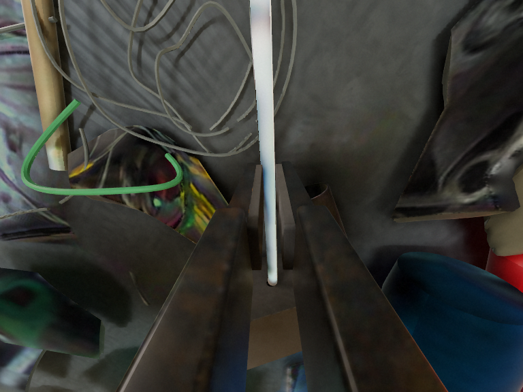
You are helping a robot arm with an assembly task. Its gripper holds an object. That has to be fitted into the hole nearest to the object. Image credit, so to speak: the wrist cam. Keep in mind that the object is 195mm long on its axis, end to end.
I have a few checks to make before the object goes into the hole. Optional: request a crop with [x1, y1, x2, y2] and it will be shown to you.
[230, 230, 330, 330]
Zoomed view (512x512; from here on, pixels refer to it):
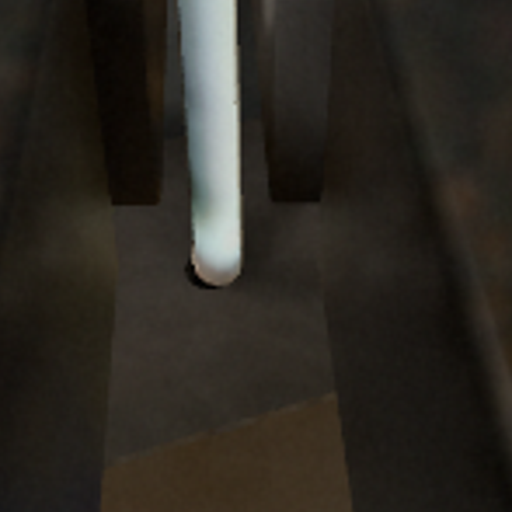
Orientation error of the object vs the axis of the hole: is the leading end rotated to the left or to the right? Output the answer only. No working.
Left
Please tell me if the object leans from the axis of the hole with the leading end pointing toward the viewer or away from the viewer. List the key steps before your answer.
If it were straight, the object would be seen about 46° from end-on
It's seen about 33° from end-on
Its tail end leans 46 - 33 = 13° toward the viewer, so its leading end points away from the viewer
Answer: Away
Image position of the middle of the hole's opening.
(210, 268)
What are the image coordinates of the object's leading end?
(218, 265)
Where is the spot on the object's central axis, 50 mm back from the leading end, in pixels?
(207, 39)
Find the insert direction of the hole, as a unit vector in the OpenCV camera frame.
[0.14, 0.95, 0.28]
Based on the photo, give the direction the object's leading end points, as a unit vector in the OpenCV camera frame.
[0.06, 0.86, 0.50]
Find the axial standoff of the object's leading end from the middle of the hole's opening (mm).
1.7 mm
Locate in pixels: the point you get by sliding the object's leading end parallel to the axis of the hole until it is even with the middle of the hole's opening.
(219, 273)
